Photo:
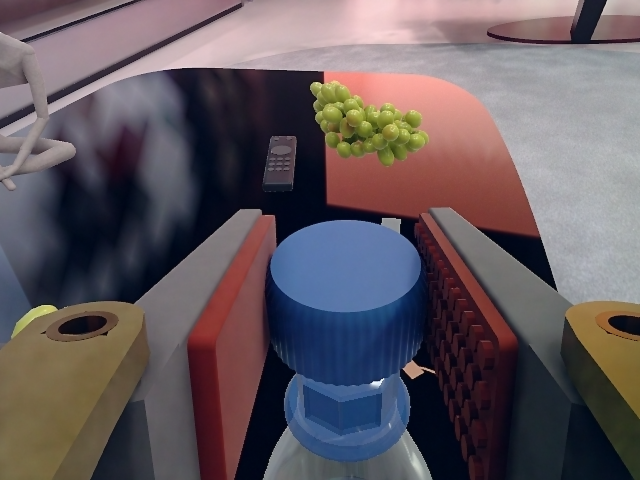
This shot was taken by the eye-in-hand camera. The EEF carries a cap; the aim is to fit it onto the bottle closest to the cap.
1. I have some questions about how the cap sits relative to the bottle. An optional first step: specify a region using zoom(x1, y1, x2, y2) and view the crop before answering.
zoom(170, 100, 540, 470)
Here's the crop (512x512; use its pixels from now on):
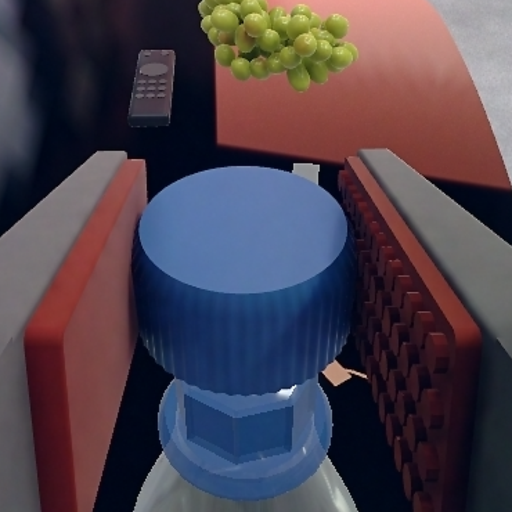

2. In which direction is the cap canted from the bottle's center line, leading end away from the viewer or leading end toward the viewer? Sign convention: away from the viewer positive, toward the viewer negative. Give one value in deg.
-0.8

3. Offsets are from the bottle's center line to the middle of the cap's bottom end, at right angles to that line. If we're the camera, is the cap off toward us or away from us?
toward us

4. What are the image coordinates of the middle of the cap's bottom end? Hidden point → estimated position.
(243, 310)

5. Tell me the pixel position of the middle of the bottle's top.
(244, 356)

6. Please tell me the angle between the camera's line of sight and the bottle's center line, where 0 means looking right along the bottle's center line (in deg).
41.1

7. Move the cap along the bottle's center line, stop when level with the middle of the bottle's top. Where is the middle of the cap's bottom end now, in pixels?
(243, 400)

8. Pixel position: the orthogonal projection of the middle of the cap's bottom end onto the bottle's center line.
(244, 268)

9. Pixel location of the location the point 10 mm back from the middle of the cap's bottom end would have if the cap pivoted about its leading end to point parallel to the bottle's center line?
(243, 258)
